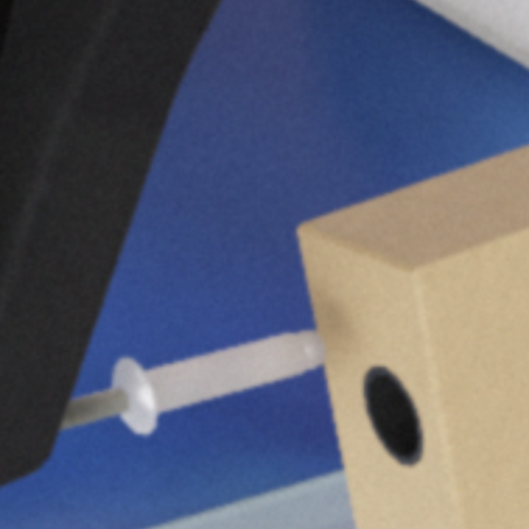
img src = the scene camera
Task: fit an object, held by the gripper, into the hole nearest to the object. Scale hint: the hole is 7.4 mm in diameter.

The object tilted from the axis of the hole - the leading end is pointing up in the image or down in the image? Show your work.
Leading end at (323, 345)
20 mm back along its center line: (105, 403)
If it were straight, that would be at (106, 426)
The difference has a component of 21.4 px up in the image
At about 13.17 px/mm, that's 21.4 / 13.17 = 1.6 mm
Its rear end leans asin(1.6 / 20) = 5° that way, so its leading end points down in the image
So: Down
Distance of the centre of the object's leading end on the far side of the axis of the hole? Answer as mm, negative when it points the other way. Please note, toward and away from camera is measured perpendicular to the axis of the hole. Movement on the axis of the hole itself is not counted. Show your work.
Leading end at (323, 345), hole at (393, 416)
Gap along the axis ≈ 3.2 mm
Pushed straight in, it lands at (356, 333)
Its miss has a component of 3.8 px farther from the camera
Scale that way ≈ 5.44 px/mm
Offset = 3.8 / 5.44 = 0.7 mm
So: 0.7
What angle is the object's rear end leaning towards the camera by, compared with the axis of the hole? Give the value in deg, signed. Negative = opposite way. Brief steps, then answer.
If it were straight, the object would be seen about 64° from end-on
It's seen about 60° from end-on
Its rear end leans 64 - 60 = 4° closer to the camera, so its leading end points farther from the camera
So: 4
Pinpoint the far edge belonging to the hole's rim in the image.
(374, 422)
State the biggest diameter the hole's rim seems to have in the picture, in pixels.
89 px
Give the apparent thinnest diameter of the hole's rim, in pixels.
39 px
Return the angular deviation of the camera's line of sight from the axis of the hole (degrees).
63°
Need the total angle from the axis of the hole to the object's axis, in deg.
6°
